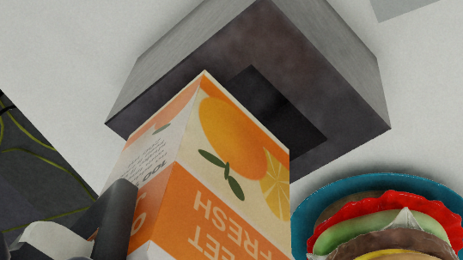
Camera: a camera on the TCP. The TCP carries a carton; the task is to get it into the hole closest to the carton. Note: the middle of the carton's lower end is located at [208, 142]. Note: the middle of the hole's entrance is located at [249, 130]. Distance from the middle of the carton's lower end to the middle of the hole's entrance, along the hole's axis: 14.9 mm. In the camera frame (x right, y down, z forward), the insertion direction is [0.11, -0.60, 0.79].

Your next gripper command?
Swing the carton's tail end 8° away from the viewer, pivoting on its leading end. Shift the carton 13 mm to the right and 4 mm away from the viewer. Then push it straight in.

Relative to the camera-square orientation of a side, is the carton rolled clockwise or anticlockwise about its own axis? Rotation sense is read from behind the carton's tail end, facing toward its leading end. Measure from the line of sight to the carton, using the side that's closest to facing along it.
Clockwise
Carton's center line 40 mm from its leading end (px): [188, 226]
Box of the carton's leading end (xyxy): [128, 69, 289, 205]
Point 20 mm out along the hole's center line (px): [244, 169]
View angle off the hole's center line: 40°
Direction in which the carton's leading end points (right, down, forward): [0.09, -0.48, 0.87]
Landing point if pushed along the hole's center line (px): [215, 115]
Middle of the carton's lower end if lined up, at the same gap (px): [245, 159]
